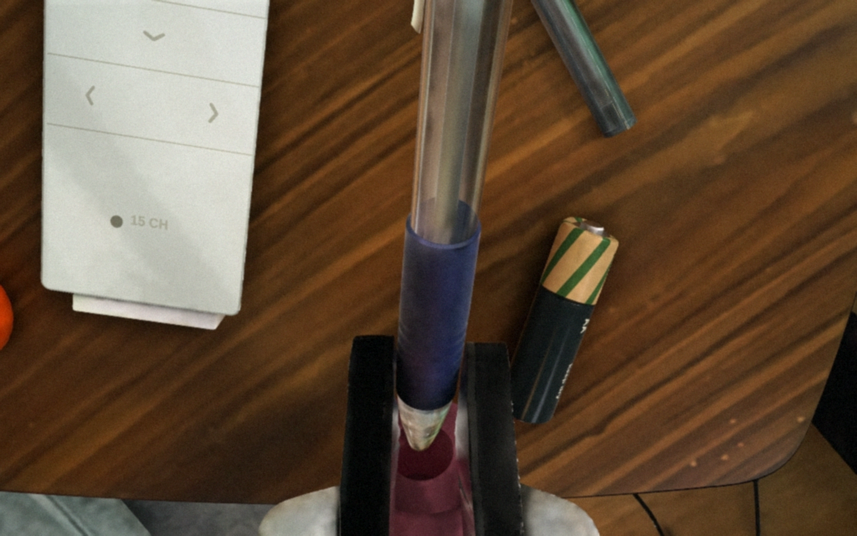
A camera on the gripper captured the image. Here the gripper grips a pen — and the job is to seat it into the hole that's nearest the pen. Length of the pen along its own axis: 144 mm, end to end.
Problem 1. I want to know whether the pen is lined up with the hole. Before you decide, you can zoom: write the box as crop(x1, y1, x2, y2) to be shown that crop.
crop(300, 270, 550, 520)
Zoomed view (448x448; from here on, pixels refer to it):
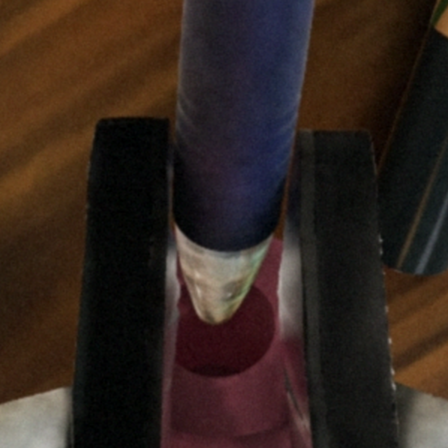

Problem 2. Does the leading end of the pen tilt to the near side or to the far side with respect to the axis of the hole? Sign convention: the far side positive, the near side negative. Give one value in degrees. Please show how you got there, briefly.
Leading end at [215, 309]
30 mm back along its center line: [233, 133]
If it were straight, that would be at [225, 113]
The difference has a component of 18.9 px to the near side
At about 7.85 px/mm, that's 18.9 / 7.85 = 2.4 mm
Its rear end leans asin(2.4 / 30) = 5° that way, so its leading end points to the far side
Final answer: 5

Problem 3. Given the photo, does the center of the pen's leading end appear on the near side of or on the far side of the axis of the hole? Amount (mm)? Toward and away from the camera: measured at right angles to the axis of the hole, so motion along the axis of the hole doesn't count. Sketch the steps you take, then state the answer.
Leading end at [215, 309], hole at [217, 324]
Gap along the axis ≈ 0.2 mm
Pushed straight in, it lands at [215, 311]
Its miss has a component of 12.7 px to the far side
Scale that way ≈ 7.78 px/mm
Offset = 12.7 / 7.78 = 1.6 mm
Final answer: Far side, 1.6 mm

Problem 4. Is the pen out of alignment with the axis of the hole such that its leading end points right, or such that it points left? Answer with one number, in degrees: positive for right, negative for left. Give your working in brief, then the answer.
Leading end at [215, 309]
30 mm back along its center line: [233, 133]
If it were straight, that would be at [225, 113]
The difference has a component of 9.7 px right
At about 10.85 px/mm, that's 9.7 / 10.85 = 0.9 mm
Its rear end leans asin(0.9 / 30) = 2° that way, so its leading end points left
Final answer: -2
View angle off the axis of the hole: 36°
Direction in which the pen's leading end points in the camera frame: [-0.07, 0.70, 0.72]
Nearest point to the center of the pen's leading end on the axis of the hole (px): [217, 322]
